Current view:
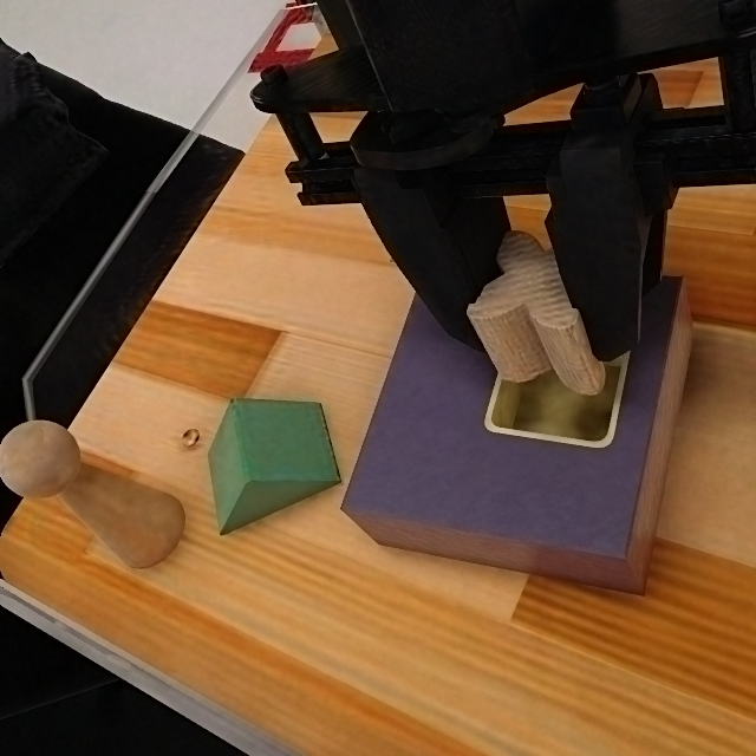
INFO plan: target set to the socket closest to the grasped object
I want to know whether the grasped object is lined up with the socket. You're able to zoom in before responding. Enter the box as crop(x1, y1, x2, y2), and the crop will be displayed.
crop(410, 180, 740, 510)
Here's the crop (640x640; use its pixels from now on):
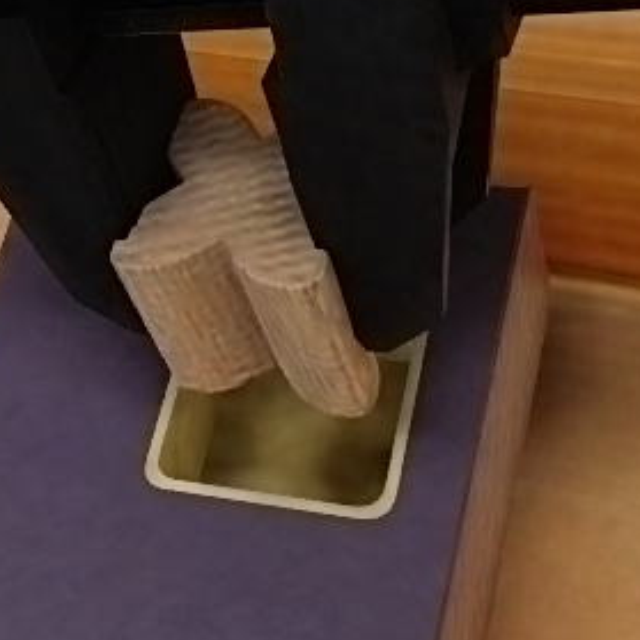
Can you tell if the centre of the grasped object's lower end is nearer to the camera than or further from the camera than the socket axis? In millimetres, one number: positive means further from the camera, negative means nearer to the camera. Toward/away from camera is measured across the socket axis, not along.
+3.7
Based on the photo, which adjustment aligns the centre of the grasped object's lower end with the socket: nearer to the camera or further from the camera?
Nearer
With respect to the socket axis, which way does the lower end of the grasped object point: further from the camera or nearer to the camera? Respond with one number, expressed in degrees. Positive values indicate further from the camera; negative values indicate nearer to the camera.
-4.9
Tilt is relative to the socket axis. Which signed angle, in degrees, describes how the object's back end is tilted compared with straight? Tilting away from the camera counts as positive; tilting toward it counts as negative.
+4.9°
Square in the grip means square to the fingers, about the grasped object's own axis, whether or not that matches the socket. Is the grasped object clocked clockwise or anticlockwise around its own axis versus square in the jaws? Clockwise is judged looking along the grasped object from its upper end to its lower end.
Clockwise
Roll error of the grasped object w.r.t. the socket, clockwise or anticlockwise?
Clockwise
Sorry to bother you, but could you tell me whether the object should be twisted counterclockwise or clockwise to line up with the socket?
Counterclockwise
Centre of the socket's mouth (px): (288, 391)
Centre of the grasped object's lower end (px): (299, 318)
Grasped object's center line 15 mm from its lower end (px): (266, 240)
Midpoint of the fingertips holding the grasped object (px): (284, 268)
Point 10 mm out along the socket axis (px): (269, 349)
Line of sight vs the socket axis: 33.0°
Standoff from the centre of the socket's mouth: 8.2 mm
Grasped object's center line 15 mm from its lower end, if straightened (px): (270, 247)
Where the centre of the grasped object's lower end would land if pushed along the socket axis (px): (314, 353)
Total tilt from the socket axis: 5.0°
